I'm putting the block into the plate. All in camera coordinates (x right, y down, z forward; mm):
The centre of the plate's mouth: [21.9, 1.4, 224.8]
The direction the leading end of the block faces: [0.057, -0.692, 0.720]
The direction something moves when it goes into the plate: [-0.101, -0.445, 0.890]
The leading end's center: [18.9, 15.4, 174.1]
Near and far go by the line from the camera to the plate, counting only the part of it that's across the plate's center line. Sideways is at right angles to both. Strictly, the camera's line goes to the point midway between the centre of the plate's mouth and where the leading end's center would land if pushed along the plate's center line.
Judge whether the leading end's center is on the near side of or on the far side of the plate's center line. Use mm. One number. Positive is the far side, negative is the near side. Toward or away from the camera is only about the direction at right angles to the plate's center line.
-12

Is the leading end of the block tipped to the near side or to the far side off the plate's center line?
Near side

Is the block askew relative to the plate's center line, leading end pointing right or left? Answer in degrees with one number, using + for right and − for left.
14

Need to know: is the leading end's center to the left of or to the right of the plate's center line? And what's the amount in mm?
4 mm left
